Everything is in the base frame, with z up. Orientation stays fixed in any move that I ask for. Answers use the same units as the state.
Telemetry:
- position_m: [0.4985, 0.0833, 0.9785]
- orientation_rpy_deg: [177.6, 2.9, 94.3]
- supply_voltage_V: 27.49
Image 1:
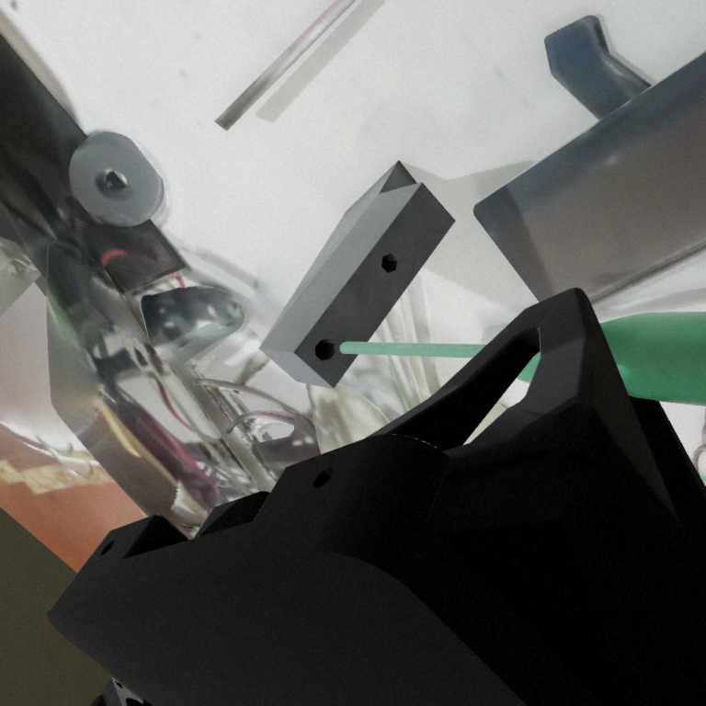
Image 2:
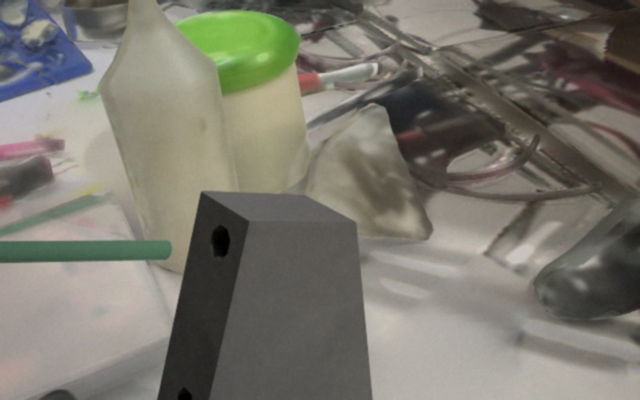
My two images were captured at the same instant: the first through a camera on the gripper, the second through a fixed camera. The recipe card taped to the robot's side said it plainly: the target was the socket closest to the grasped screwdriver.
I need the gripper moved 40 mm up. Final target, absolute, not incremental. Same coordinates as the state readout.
[0.4985, 0.0833, 1.0185]
